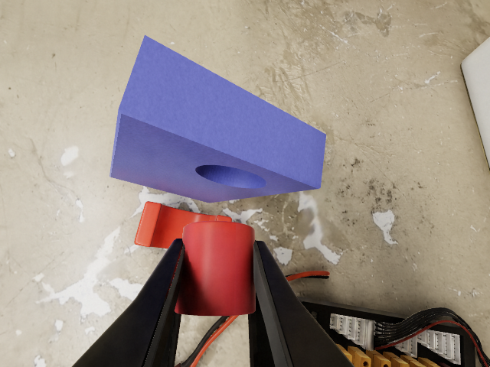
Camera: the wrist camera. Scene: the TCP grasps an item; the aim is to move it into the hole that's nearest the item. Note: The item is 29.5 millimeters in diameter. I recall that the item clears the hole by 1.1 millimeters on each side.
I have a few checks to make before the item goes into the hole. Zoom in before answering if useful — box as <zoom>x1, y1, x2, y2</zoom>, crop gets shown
<zoom>140, 100, 380, 340</zoom>
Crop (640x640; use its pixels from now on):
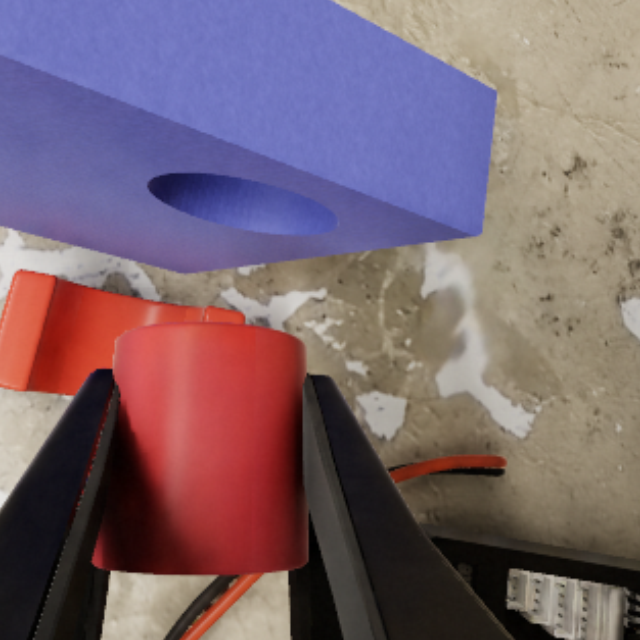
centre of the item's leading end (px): x=212, y=343
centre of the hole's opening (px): x=243, y=207
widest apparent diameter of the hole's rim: 195 px
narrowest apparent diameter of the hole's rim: 50 px
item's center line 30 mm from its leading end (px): x=201, y=560
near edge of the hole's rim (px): x=249, y=179
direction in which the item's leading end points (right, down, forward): [0.01, -0.92, 0.39]
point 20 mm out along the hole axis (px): x=218, y=328
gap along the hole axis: 2.25 cm
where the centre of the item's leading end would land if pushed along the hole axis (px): x=240, y=207
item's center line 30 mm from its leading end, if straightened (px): x=169, y=550
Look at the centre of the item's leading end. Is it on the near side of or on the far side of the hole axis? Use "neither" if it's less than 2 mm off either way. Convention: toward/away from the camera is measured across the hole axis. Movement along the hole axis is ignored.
neither
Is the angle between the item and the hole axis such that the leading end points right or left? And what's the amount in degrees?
left, 8.7°
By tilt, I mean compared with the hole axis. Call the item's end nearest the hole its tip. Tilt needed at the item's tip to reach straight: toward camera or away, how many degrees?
Toward, 10.1°
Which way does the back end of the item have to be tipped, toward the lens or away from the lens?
Away from the lens
